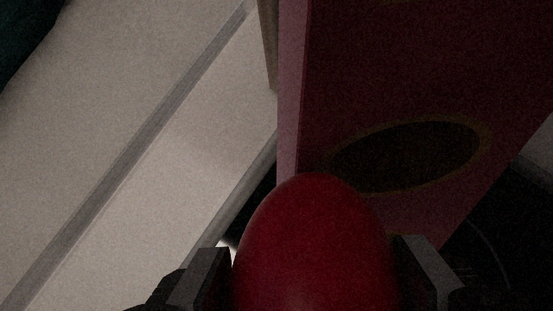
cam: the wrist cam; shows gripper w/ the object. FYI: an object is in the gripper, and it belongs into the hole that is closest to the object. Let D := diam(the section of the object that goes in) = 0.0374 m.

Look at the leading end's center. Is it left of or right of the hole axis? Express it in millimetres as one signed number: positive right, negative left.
-22.1

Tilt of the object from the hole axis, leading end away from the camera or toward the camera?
away

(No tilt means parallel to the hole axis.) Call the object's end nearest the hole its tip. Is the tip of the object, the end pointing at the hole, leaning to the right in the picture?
Yes

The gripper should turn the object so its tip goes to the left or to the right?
So the tip goes to the left.

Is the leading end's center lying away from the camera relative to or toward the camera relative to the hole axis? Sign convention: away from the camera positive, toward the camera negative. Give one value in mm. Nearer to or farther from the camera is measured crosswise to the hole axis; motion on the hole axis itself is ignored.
-6.6
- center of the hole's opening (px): (401, 161)
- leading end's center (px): (313, 176)
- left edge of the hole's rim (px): (326, 177)
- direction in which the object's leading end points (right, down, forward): [0.02, -0.89, 0.46]
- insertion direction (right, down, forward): [-0.13, -0.88, 0.45]
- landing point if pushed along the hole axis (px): (311, 168)
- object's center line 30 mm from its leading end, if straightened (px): (335, 297)
